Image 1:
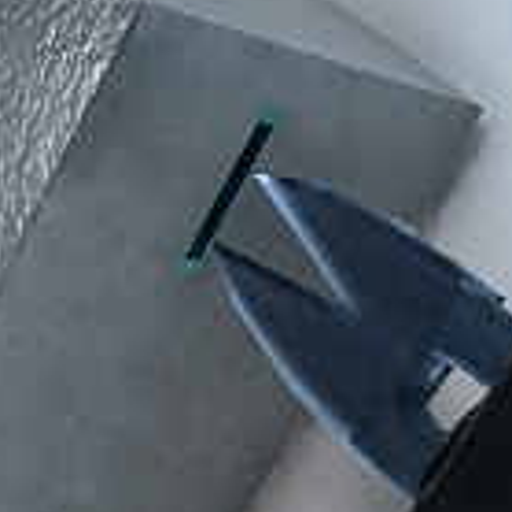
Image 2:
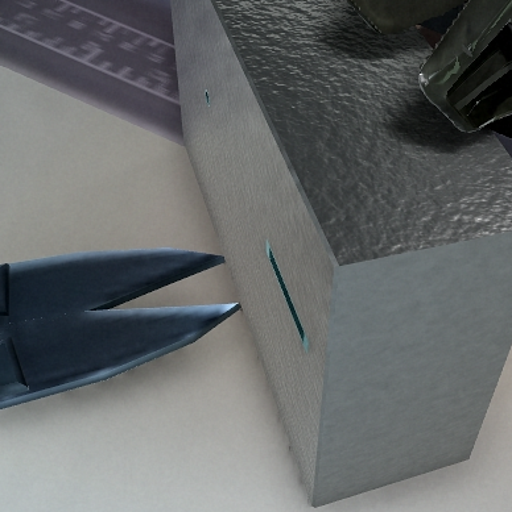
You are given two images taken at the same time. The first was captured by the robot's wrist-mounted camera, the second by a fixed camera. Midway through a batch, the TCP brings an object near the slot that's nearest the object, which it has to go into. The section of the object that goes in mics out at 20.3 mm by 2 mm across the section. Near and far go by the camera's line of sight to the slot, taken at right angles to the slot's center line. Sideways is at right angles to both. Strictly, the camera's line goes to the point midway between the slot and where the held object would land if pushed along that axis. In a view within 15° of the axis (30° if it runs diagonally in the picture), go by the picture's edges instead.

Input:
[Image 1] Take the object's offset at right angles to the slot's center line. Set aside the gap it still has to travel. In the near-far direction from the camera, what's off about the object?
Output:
It's too near the camera.
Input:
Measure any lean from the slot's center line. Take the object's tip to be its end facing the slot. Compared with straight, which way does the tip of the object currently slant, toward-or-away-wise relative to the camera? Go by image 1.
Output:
Toward the camera
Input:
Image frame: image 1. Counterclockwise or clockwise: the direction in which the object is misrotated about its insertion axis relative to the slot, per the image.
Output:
clockwise
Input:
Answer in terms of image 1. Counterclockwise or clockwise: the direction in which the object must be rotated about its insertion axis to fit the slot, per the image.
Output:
counterclockwise
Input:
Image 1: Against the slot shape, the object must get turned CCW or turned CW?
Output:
CCW
